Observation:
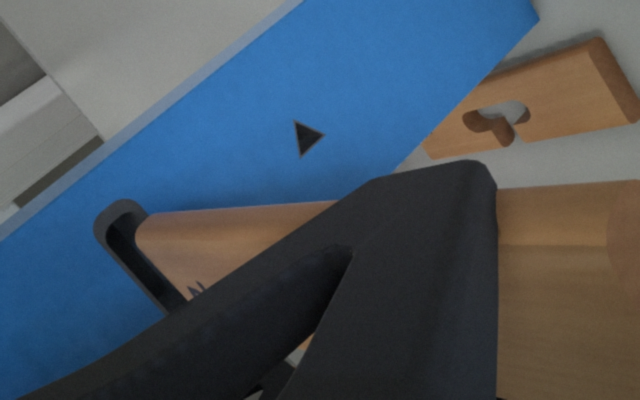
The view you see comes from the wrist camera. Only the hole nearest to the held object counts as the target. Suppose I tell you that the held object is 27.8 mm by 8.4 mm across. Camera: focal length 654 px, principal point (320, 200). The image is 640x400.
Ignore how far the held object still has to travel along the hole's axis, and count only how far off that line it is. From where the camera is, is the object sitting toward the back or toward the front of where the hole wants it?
back

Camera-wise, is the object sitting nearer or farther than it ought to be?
farther

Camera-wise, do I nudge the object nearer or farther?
nearer

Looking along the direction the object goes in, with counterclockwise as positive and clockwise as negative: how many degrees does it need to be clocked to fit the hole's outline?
-2°

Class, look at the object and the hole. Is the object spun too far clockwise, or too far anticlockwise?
anticlockwise

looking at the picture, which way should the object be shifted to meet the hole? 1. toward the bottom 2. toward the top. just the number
1

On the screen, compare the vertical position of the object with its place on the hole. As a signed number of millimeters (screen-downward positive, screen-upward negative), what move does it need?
+1.0 mm

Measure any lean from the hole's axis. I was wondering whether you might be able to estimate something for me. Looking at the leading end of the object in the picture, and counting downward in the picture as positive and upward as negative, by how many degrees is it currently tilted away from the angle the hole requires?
+3°

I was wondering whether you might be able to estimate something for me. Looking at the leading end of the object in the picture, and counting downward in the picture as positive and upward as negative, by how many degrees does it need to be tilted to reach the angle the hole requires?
-3°

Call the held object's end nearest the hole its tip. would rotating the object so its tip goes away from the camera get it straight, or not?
yes
